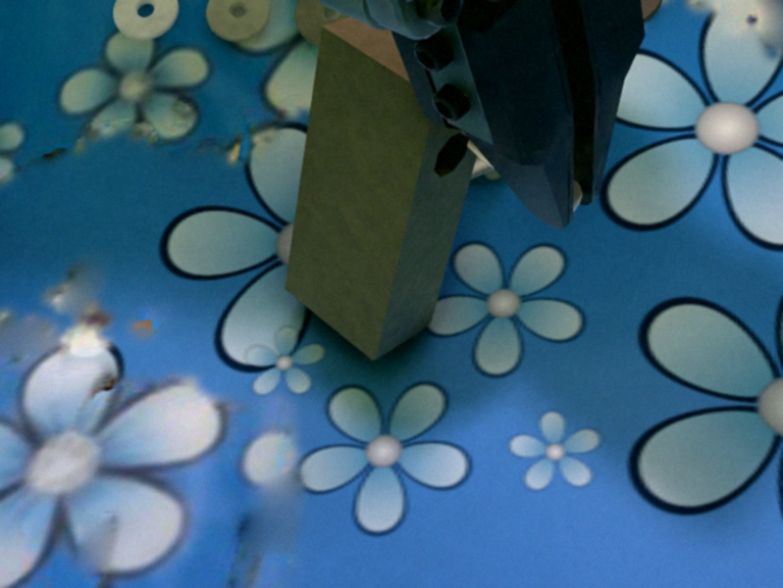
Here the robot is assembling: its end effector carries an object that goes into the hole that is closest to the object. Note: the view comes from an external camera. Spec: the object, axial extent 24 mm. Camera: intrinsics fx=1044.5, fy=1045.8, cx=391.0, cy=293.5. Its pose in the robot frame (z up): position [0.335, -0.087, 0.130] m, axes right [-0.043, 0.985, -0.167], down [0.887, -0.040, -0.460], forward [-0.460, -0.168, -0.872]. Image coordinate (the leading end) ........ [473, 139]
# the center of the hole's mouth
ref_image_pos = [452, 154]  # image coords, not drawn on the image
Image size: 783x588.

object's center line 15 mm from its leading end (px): [536, 180]
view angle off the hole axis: 62.9 degrees
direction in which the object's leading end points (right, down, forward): [-0.73, -0.55, 0.41]
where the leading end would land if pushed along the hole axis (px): [462, 133]
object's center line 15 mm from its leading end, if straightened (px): [535, 180]
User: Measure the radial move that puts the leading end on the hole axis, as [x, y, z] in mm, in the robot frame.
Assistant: [2.6, -2.3, -2.9]
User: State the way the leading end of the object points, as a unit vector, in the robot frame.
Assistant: [-0.64, -0.77, 0.01]
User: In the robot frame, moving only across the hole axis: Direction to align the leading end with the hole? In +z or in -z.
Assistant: -z
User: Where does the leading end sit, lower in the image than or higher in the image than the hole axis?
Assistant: higher
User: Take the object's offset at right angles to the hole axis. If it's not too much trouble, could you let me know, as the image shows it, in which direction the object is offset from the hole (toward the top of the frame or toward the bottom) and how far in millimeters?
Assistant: Toward the top of the frame, 4 mm
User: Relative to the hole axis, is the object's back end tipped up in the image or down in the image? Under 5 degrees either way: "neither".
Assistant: neither
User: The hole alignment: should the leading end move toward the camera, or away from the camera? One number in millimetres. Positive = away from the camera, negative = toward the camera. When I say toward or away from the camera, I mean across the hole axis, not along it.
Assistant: 1
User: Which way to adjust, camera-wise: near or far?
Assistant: Far.
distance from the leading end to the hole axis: 5 mm
